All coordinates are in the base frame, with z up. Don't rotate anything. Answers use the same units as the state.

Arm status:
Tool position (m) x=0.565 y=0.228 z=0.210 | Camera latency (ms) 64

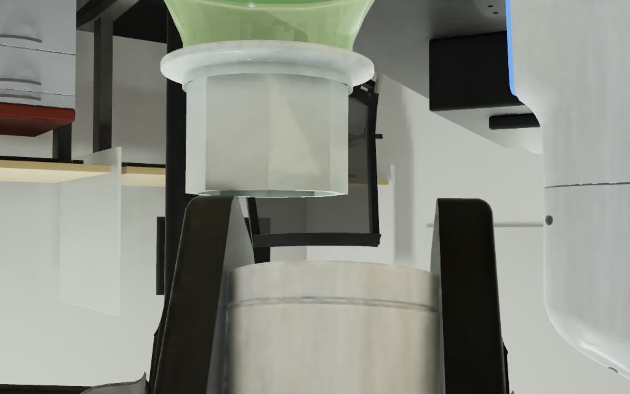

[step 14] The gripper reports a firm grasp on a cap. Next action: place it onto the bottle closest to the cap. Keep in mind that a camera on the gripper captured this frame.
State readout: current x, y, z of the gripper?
x=0.565 y=0.228 z=0.210
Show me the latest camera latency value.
64 ms
